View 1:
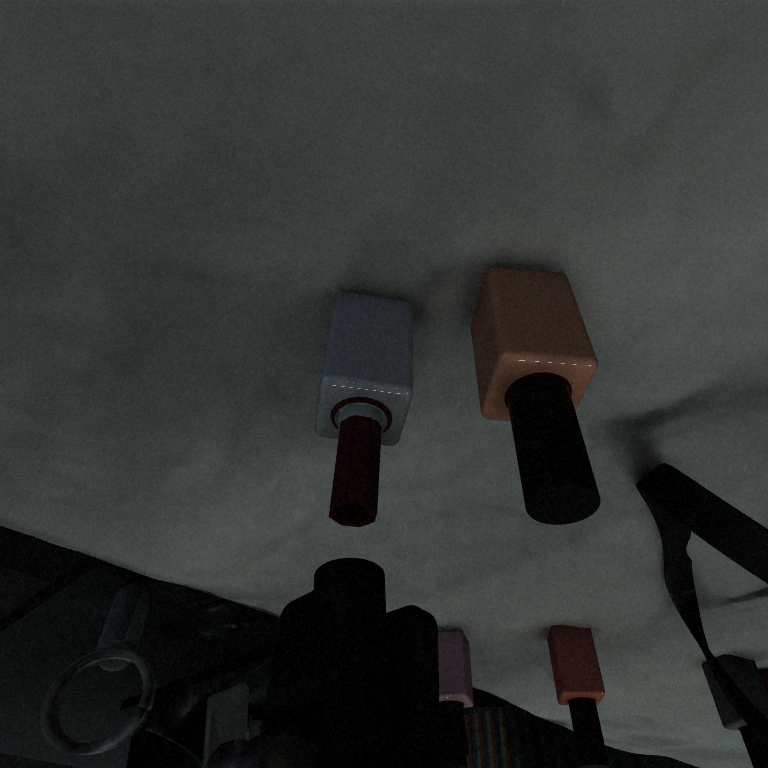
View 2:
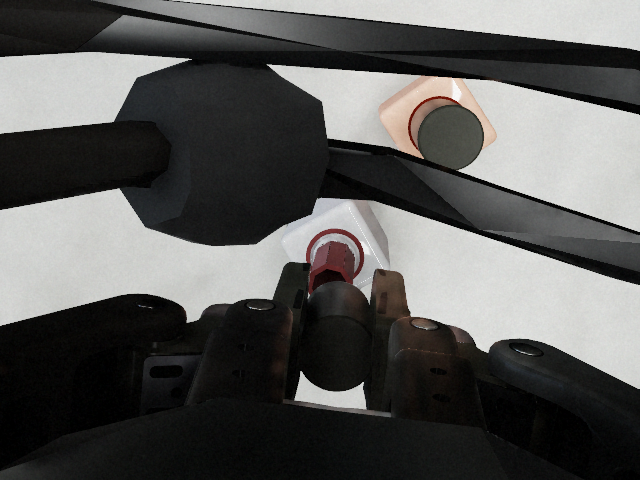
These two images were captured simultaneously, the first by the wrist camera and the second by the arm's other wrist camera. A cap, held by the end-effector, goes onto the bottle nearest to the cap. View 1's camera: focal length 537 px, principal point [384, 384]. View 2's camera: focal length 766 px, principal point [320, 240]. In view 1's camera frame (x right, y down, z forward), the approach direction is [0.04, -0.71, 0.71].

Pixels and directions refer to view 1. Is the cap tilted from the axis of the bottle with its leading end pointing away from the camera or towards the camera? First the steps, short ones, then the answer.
Leading end at [349, 574]
10 mm back along its center line: [349, 616]
If it were straight, that would be at [346, 617]
The difference has a component of 0.7 px towards the camera
At about 1.74 px/mm, that's 0.7 / 1.74 = 0.4 mm
Its rear end leans asin(0.4 / 10) = 2° that way, so its leading end points away from the camera
So: Away
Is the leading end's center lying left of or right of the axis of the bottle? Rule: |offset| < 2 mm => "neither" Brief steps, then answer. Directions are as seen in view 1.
Leading end at [349, 574], bottle at [353, 514]
Gap along the axis ≈ 14.1 mm
Pushed straight on, it lands at [354, 522]
Its miss has a component of 1.8 px right
Scale that way ≈ 3.9 px/mm
Offset = 1.8 / 3.9 = 0.5 mm
So: neither
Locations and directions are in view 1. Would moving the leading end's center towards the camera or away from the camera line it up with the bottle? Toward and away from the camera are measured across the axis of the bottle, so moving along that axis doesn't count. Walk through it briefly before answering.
View 1: leading end at [349, 574], bottle at [353, 514]
View 2: leading end at [337, 313], bottle at [329, 286]
Let g be the gap along the axis, d the offset away from view 1's camera, and s the offset to the right in view 1
s ≈ 0.5 mm
In view 1 it looks 14.1 mm out along the axis: 0.86 g + 0.51 d = 14.1
In view 2 it looks 3.1 mm across the axis (right is positive): 0.7 d + 0.71 s = 3.1
Solving: g = 14.1 mm, d = 3.9 mm
So: Towards
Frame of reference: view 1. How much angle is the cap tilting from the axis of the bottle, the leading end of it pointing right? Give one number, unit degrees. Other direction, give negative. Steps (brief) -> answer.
Leading end at [349, 574]
10 mm back along its center line: [349, 616]
If it were straight, that would be at [346, 617]
The difference has a component of 3.1 px right
At about 4.41 px/mm, that's 3.1 / 4.41 = 0.7 mm
Its rear end leans asin(0.7 / 10) = 4° that way, so its leading end points left
So: -4
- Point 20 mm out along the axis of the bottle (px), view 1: [346, 591]
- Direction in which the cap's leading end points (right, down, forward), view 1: [-0.04, -0.69, 0.73]
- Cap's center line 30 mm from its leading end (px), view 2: [336, 347]
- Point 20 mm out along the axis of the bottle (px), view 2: [325, 309]
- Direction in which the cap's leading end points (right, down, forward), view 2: [0.03, -0.15, 0.99]
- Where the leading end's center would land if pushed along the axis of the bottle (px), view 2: [339, 297]
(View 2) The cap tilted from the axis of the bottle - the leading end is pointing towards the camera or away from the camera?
Away
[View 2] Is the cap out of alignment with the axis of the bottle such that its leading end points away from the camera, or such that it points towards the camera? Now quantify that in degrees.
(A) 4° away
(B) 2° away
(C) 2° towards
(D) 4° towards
A
